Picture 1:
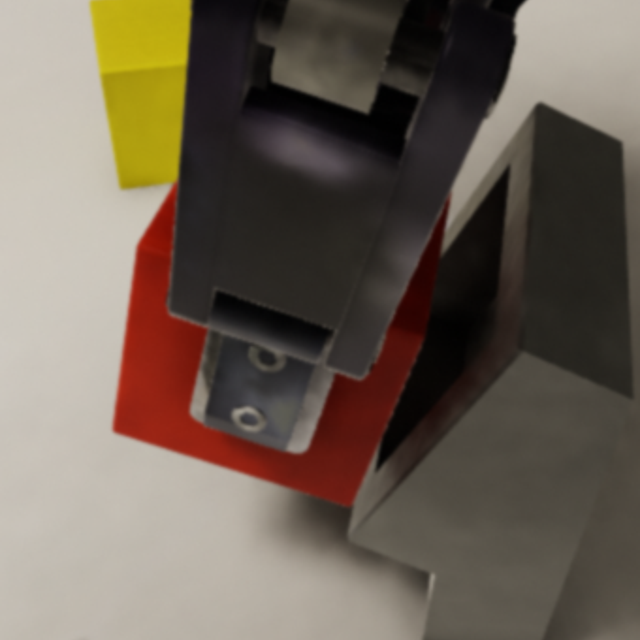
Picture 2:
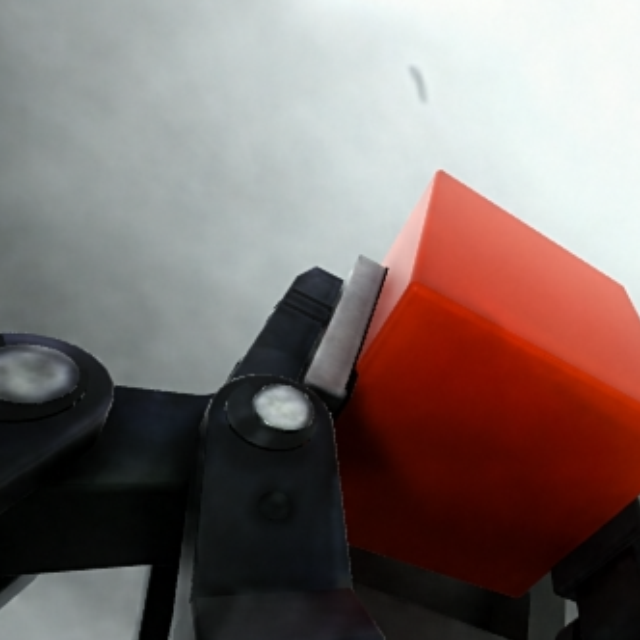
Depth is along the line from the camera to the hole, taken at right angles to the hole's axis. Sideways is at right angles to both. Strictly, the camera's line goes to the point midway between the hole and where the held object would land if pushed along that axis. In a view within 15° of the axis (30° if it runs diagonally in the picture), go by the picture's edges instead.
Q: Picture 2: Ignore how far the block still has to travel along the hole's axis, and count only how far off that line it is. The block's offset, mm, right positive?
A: -9.5 mm

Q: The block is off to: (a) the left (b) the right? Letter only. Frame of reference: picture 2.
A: a

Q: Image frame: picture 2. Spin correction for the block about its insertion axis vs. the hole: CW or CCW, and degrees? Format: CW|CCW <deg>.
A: CW 5

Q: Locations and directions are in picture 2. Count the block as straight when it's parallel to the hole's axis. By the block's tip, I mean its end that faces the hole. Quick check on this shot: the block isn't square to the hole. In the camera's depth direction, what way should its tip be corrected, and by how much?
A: Away from the camera, 10°

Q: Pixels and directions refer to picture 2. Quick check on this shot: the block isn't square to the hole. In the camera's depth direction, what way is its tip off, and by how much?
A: Toward the camera, 10°

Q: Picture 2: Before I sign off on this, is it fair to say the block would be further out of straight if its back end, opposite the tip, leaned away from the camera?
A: Yes
